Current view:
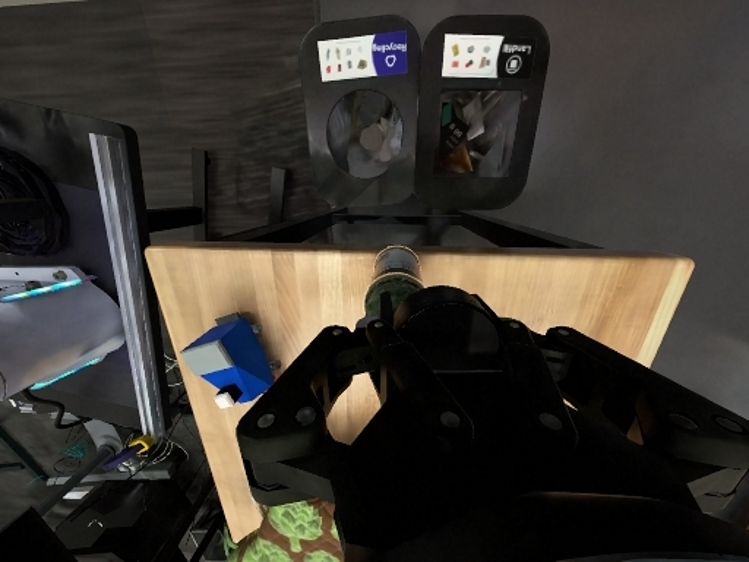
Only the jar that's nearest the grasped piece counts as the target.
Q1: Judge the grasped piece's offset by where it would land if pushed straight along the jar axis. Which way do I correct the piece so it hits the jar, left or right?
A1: left

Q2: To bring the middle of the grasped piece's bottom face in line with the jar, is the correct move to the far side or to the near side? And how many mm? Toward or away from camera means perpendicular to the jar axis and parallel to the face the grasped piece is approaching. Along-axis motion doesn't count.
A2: far side, 5.8 mm

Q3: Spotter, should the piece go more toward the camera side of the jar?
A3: No
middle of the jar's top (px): (396, 320)
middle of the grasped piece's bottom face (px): (437, 329)
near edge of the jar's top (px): (391, 290)
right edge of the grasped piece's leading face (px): (486, 322)
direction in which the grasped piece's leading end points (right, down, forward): [0.03, -0.33, 0.94]
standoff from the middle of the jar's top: 26.5 mm
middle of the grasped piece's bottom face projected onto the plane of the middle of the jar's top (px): (431, 307)
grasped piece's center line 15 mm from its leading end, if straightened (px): (442, 345)
